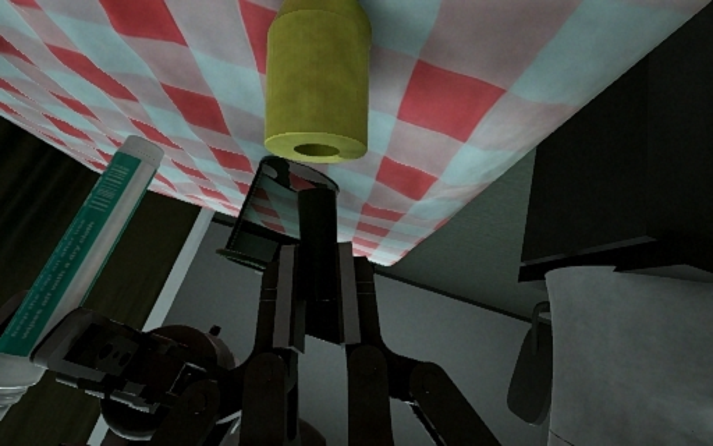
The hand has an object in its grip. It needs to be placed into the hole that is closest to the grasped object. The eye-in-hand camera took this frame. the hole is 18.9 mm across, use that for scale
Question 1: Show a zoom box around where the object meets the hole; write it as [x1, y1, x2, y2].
[180, 90, 430, 340]
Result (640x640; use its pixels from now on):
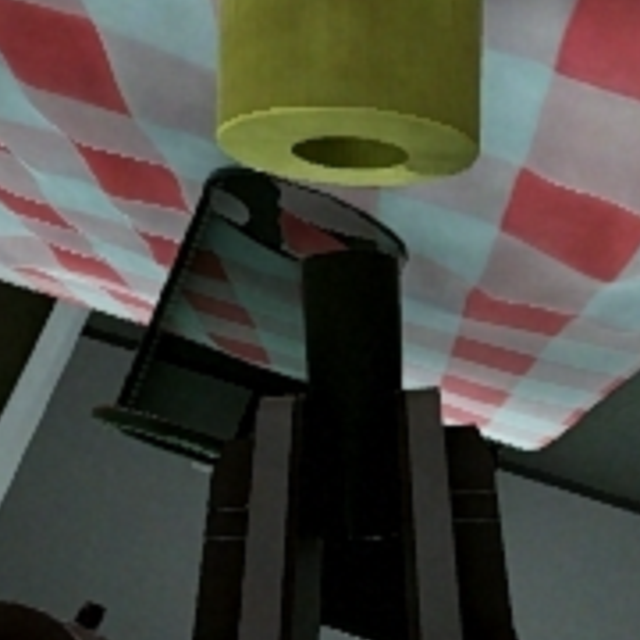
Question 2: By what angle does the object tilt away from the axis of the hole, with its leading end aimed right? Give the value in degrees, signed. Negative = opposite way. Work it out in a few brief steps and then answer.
Leading end at [350, 260]
30 mm back along its center line: [358, 446]
If it were straight, that would be at [345, 446]
The difference has a component of 12.6 px right
At about 6.29 px/mm, that's 12.6 / 6.29 = 2.0 mm
Its tail end leans asin(2.0 / 30) = 4° that way, so its leading end points left
So: -4
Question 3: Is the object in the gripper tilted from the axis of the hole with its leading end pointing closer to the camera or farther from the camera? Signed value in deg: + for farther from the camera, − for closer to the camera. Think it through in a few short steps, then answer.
If it were straight, the object would be seen about 82° from end-on
It's seen about 79° from end-on
Its tail end leans 82 - 79 = 3° closer to the camera, so its leading end points farther from the camera
So: 3
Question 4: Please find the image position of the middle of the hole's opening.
[350, 154]
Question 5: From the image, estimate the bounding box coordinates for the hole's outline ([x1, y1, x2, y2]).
[291, 136, 408, 169]
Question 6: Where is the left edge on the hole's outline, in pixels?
[291, 150]
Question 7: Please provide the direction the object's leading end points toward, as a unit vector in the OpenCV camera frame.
[-0.05, -0.99, 0.09]
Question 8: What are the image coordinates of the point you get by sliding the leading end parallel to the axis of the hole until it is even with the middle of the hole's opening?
[353, 154]
